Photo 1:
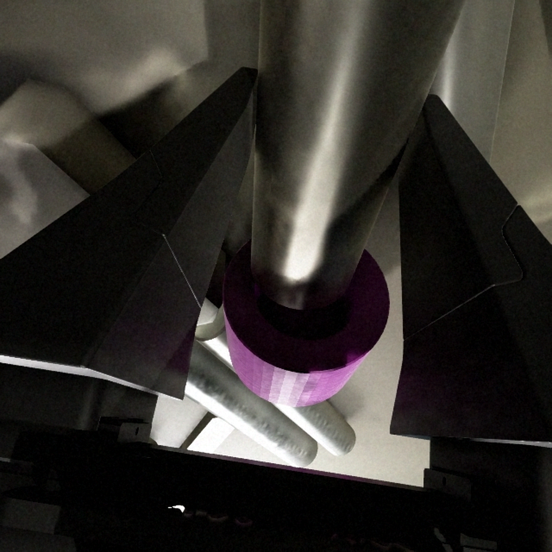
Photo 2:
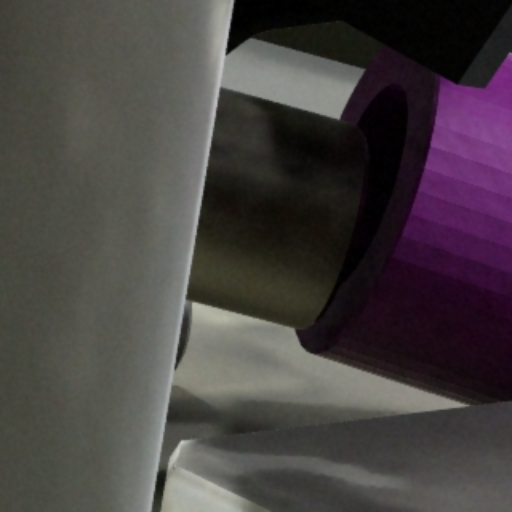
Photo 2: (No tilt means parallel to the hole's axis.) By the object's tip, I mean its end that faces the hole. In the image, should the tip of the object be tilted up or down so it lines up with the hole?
down
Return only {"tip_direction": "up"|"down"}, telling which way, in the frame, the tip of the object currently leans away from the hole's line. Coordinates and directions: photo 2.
{"tip_direction": "up"}
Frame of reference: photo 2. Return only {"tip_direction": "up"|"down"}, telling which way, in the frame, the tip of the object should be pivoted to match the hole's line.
{"tip_direction": "down"}
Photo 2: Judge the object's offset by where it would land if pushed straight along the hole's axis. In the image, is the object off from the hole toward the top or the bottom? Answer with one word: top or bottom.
bottom
